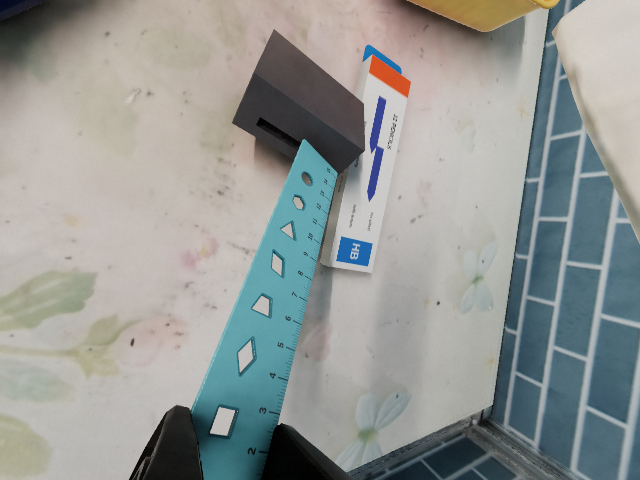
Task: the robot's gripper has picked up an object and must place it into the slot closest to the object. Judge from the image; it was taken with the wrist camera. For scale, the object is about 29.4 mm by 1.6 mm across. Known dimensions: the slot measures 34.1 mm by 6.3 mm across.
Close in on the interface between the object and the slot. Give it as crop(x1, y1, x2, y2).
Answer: crop(180, 60, 480, 360)
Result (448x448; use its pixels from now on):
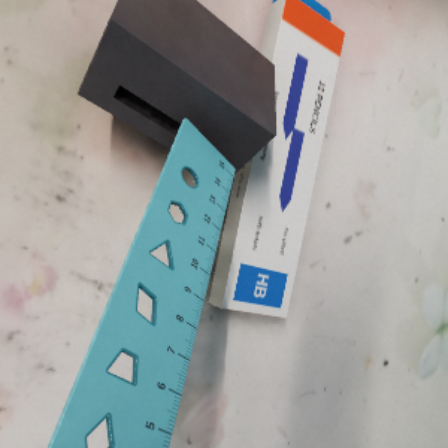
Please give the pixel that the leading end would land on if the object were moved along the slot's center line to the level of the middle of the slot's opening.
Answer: [212, 127]
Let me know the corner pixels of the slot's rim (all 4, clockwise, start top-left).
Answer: [119, 84], [194, 132], [186, 142], [113, 97]
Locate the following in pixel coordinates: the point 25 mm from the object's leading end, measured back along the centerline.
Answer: [197, 187]
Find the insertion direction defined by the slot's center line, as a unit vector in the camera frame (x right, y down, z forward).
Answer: [0.08, -0.84, 0.54]
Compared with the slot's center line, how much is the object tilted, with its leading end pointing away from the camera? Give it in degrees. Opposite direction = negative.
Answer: 2
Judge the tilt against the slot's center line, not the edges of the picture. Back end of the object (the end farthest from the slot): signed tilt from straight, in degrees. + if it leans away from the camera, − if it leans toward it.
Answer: -2°
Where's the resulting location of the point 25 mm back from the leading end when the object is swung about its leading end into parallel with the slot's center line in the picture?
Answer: [205, 191]
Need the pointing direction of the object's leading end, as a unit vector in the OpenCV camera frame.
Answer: [0.19, -0.80, 0.57]
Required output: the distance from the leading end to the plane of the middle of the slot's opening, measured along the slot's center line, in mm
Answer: 11.0
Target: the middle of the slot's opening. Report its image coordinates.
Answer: [155, 115]
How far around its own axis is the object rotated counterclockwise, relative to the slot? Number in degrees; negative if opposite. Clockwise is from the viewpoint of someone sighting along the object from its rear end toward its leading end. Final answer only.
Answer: -11
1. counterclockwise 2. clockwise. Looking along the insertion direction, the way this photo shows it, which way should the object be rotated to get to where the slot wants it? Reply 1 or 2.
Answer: 1
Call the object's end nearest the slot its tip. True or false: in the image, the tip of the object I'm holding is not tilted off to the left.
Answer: True
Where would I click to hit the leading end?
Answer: [210, 145]
